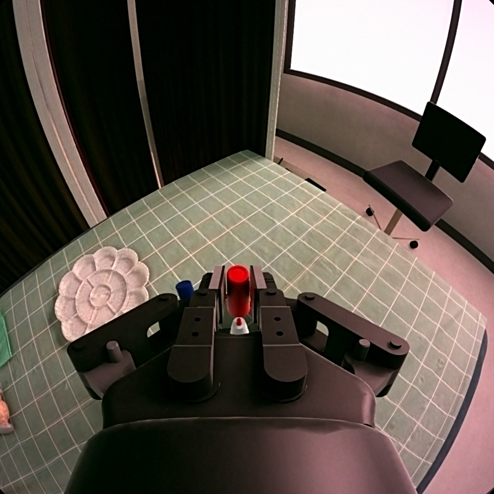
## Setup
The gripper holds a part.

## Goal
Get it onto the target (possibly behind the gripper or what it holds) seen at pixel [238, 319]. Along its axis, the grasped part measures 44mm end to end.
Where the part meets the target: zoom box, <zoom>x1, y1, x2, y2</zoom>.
<zoom>190, 250, 290, 350</zoom>
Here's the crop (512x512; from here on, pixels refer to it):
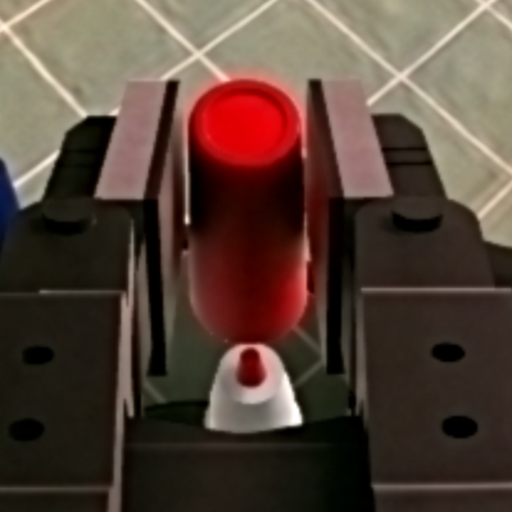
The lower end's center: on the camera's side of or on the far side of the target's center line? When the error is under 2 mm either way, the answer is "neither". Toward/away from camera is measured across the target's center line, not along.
Far side
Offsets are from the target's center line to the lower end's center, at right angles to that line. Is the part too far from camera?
Yes
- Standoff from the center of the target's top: 5 mm
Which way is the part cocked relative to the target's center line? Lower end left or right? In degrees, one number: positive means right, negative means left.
0
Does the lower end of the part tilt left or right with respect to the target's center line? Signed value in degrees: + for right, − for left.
0
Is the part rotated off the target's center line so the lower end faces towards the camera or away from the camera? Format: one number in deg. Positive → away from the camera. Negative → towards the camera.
-3
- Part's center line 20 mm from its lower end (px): [246, 225]
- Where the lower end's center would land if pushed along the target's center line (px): [248, 306]
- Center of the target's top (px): [250, 356]
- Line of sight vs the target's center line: 21°
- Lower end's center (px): [248, 293]
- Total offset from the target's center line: 8 mm
